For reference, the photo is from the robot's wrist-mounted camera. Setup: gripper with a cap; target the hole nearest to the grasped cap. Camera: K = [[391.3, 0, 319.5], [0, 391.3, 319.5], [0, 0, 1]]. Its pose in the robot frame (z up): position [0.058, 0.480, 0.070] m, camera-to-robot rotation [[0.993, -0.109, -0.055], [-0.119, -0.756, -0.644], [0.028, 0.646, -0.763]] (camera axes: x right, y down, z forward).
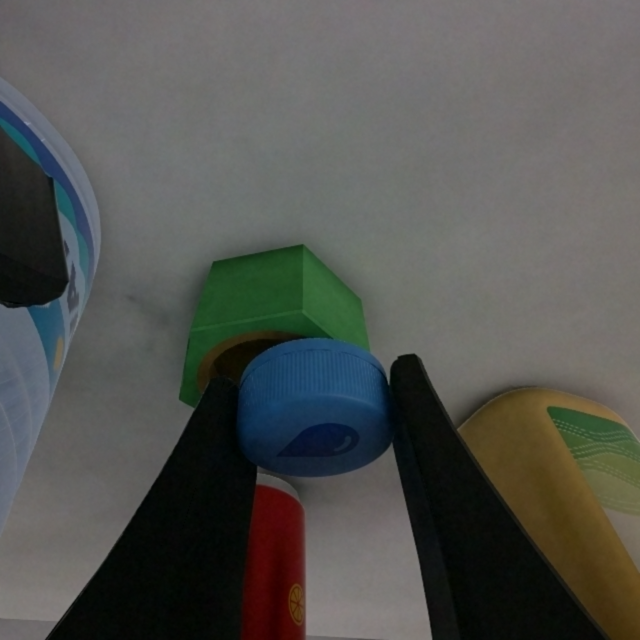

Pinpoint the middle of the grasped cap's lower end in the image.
(314, 388)
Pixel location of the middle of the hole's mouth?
(273, 385)
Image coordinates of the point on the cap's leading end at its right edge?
(385, 388)
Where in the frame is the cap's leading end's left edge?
(240, 388)
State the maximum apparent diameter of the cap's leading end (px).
146
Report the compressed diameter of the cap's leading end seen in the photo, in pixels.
91
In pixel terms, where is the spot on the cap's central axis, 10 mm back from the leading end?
(315, 429)
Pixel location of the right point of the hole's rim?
(337, 387)
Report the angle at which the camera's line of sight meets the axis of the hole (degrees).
49.9
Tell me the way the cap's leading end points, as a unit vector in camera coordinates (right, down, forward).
[-0.05, -0.68, 0.73]
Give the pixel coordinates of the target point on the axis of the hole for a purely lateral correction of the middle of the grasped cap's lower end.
(270, 416)
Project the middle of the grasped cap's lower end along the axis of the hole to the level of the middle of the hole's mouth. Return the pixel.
(313, 358)
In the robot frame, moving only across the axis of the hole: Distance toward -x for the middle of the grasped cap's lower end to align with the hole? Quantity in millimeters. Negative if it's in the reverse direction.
11.2
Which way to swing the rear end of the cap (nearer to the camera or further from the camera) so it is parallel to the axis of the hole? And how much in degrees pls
2.5° nearer
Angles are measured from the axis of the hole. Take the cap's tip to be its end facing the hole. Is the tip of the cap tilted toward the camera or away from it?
toward
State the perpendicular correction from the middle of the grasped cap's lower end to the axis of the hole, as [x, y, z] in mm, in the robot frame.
[-11.2, -8.3, 0.0]
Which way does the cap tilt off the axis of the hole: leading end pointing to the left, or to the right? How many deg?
1.2° left
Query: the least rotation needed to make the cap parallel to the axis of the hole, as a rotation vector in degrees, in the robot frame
[-3, -1, 0]
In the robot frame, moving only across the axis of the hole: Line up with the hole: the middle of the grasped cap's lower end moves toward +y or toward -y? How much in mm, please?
8.3 mm -y
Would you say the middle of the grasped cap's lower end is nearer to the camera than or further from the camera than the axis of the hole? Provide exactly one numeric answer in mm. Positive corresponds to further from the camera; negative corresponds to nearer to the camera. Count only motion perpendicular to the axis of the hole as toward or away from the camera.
-10.3
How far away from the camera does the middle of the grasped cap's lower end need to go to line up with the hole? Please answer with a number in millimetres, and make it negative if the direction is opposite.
10.3
